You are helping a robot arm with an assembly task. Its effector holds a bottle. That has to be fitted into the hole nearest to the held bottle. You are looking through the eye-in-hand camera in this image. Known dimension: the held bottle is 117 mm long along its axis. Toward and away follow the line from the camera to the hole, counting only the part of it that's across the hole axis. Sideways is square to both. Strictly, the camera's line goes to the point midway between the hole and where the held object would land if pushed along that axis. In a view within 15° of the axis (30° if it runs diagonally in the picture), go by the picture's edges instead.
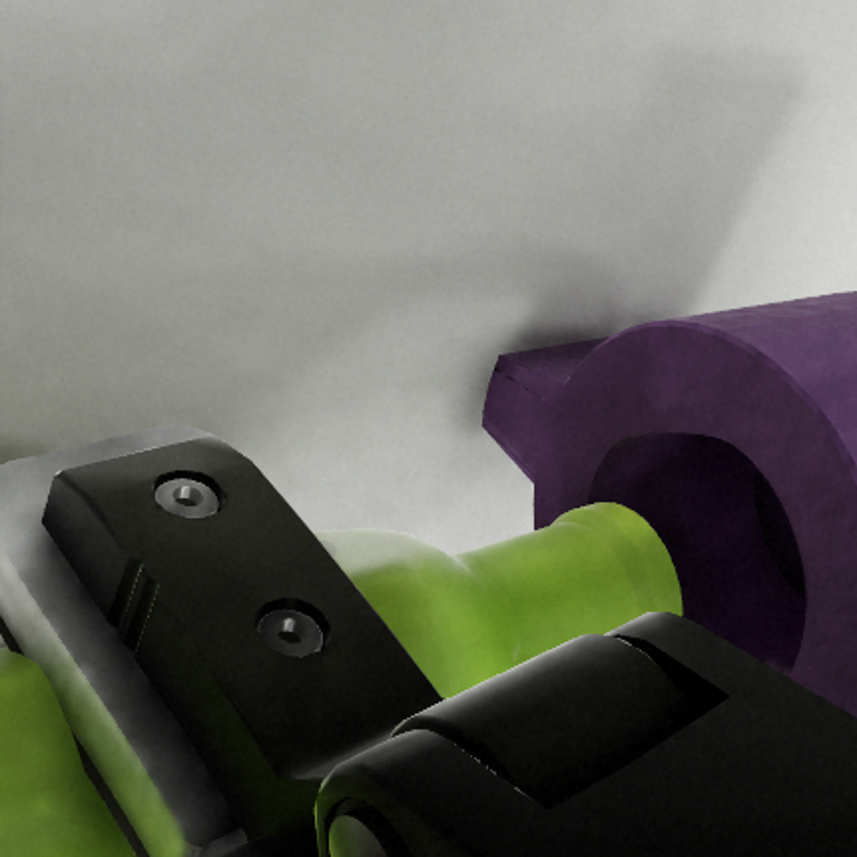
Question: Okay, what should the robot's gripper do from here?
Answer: Move the bottle 10.0 mm towards the camera. Then slide it straight in.

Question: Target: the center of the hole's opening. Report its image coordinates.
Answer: [686, 565]

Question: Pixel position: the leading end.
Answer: [622, 588]

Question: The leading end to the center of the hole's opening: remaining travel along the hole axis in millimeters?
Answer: 1.9 mm

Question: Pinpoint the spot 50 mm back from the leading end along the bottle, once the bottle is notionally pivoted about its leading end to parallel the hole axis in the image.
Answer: [232, 724]

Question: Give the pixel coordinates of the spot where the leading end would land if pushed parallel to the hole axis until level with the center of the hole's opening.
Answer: [633, 584]
